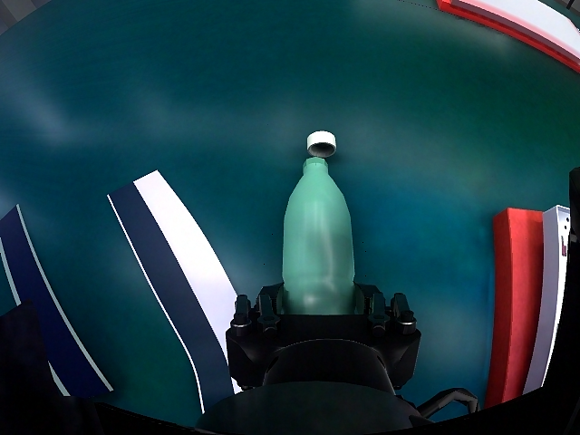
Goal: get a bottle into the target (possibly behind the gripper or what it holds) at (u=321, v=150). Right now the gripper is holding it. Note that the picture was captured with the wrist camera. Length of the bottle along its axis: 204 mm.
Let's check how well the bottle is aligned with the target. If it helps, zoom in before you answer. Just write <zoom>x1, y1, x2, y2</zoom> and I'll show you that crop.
<zoom>260, 120, 390, 250</zoom>
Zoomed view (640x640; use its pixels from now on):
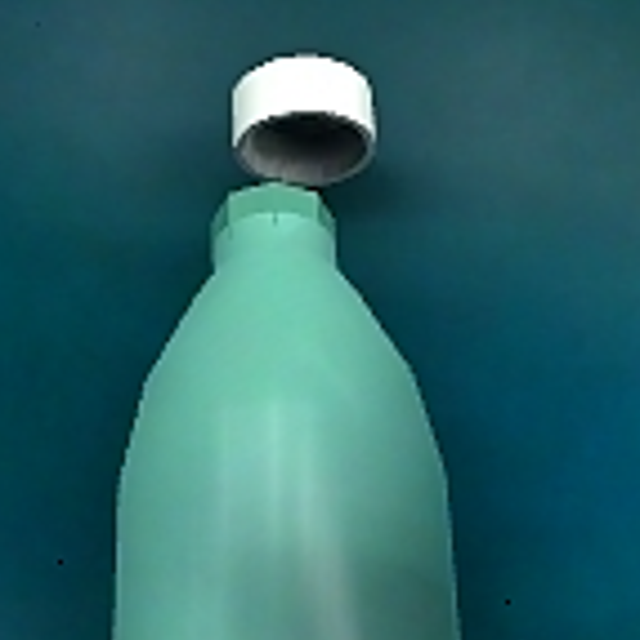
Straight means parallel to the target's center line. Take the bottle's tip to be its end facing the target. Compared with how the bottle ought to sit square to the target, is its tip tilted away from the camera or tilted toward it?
Away from the camera
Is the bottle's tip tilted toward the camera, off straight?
No.
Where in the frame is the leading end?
(273, 220)
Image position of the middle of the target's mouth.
(305, 150)
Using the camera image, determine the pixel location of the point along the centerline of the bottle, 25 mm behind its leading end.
(276, 318)
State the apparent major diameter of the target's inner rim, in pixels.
122
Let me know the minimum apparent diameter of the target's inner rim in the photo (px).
66
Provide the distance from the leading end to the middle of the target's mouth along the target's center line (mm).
18.4
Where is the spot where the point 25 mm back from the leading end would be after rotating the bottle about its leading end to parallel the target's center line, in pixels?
(277, 327)
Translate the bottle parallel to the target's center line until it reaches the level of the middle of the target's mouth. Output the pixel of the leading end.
(269, 147)
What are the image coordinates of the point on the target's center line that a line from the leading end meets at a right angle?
(309, 222)
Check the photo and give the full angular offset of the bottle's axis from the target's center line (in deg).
9
